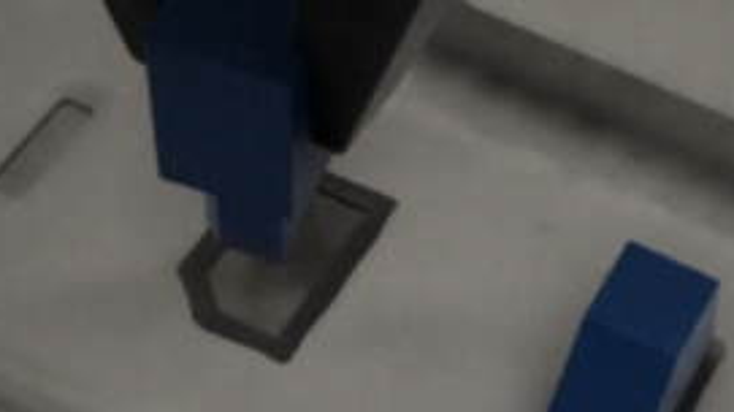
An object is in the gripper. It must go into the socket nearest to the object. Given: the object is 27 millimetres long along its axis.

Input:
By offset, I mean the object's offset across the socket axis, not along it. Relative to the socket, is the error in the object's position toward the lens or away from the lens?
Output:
Toward the lens
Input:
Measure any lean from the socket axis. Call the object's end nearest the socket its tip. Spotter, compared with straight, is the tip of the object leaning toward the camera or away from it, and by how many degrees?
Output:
Away from the camera, 3°
